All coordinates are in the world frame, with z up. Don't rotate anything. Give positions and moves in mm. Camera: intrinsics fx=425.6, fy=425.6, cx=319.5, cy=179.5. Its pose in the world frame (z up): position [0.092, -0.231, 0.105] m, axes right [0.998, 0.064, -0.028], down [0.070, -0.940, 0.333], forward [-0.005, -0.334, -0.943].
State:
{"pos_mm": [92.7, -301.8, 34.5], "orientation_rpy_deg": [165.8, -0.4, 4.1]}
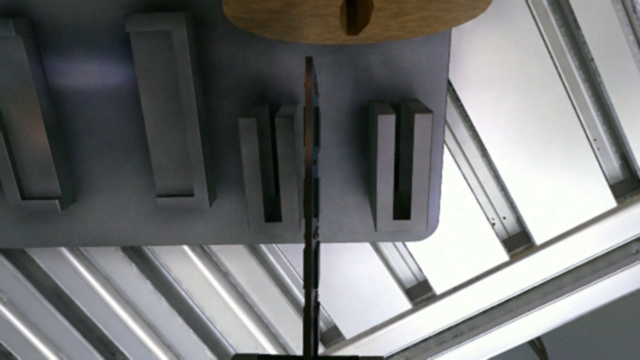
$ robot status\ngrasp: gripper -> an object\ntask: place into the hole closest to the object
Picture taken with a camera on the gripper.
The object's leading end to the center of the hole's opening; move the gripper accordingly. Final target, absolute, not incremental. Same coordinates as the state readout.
[100.8, -289.3, 37.3]
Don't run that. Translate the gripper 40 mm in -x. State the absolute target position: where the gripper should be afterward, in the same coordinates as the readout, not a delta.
[52.7, -301.8, 34.5]
